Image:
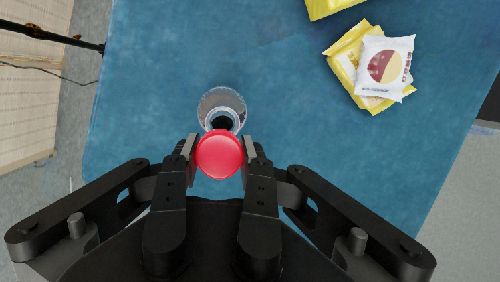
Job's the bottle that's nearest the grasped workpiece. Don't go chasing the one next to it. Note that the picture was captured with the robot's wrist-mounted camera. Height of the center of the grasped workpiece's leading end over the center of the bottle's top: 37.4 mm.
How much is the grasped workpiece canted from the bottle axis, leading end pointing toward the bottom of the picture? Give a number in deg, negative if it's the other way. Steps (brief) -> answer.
Leading end at [219, 150]
10 mm back along its center line: [219, 154]
If it were straight, that would be at [219, 155]
The difference has a component of 1.5 px toward the top of the picture
At about 1.47 px/mm, that's 1.5 / 1.47 = 1.0 mm
Its tail end leans asin(1.0 / 10) = 6° that way, so its leading end points toward the bottom of the picture
Answer: +6

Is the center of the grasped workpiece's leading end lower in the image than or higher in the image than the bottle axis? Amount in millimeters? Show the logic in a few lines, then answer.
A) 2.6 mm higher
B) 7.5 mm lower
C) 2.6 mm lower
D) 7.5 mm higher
Leading end at [219, 150], bottle at [222, 127]
Gap along the axis ≈ 37.4 mm
Pushed straight on, it lands at [219, 136]
Its miss has a component of 8.5 px toward the bottom of the picture
Scale that way ≈ 1.13 px/mm
Offset = 8.5 / 1.13 = 7.5 mm
Answer: B

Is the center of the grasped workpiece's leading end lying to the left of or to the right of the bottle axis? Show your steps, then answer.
Leading end at [219, 150], bottle at [222, 127]
Gap along the axis ≈ 37.4 mm
Pushed straight on, it lands at [219, 136]
Its miss has a component of 2.8 px left
Scale that way ≈ 1.16 px/mm
Offset = 2.8 / 1.16 = 2.4 mm
Answer: left

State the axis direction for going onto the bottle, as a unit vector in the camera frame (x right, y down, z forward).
[0.03, -0.17, 0.99]

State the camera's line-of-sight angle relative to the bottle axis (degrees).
13

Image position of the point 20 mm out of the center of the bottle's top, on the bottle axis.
[222, 133]

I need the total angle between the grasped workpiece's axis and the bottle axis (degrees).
6
